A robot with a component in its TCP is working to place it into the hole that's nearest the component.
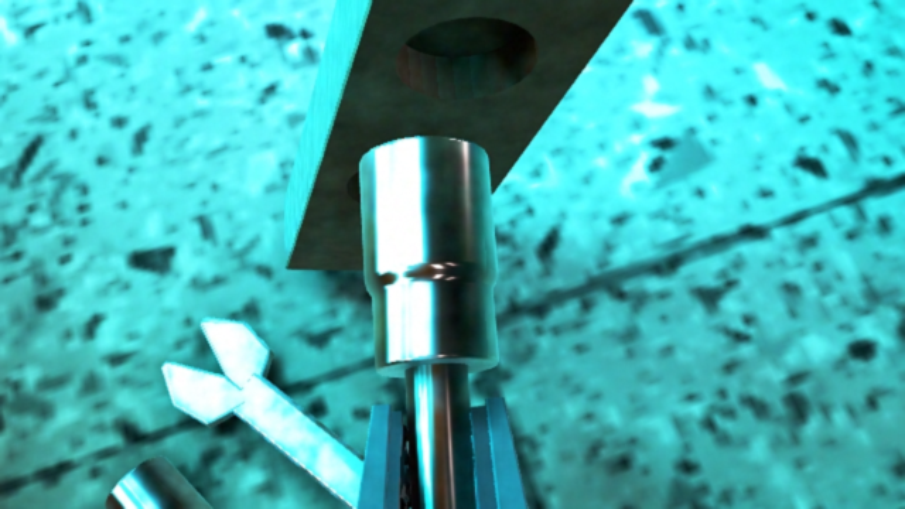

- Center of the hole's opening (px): (467, 61)
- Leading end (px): (423, 160)
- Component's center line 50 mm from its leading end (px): (440, 410)
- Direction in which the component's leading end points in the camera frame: [-0.07, -0.96, 0.27]
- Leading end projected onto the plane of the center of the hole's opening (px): (417, 95)
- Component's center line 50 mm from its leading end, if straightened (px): (444, 406)
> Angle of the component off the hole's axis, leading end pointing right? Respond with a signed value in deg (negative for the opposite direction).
1
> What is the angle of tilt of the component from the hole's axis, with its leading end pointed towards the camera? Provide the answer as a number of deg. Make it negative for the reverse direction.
6
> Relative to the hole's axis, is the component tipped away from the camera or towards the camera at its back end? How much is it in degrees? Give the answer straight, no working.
Away, 6°
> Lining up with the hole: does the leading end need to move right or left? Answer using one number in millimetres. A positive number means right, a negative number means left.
10.6
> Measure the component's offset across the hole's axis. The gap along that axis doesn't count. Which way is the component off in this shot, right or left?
It's off to the left.
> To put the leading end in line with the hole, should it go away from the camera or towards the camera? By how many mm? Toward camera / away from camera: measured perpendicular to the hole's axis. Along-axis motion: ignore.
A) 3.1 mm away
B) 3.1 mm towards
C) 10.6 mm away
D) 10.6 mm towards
D
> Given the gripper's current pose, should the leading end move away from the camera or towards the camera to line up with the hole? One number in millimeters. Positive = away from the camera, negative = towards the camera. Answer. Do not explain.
-10.6
